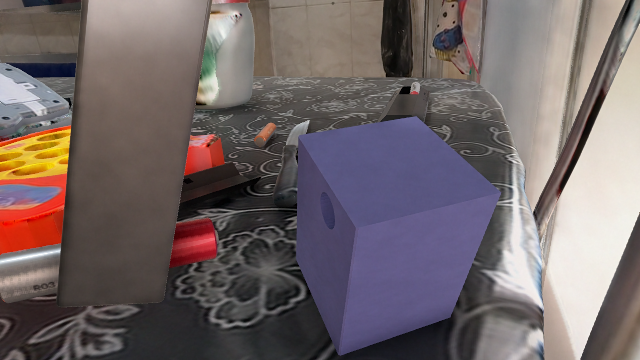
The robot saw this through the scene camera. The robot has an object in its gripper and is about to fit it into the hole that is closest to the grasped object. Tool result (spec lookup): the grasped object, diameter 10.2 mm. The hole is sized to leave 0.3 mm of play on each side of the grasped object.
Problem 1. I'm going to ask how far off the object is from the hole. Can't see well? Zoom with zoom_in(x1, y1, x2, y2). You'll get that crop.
zoom_in(100, 60, 380, 340)
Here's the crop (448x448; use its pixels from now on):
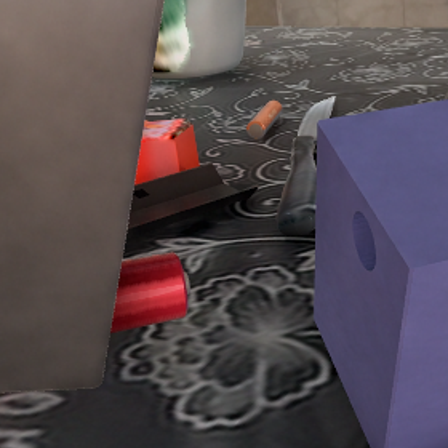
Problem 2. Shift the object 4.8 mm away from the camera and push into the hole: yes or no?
No. Tilt the object's back end 6° away from the camera, pivoting on its leading end. Then make that move, and push it straight in.
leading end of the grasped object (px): x=187, y=282
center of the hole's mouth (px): x=363, y=241
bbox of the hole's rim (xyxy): [352, 211, 375, 271]
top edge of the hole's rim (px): x=356, y=211
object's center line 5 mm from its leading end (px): x=155, y=289
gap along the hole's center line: 31.3 mm
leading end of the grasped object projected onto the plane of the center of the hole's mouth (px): x=372, y=240
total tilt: 6°
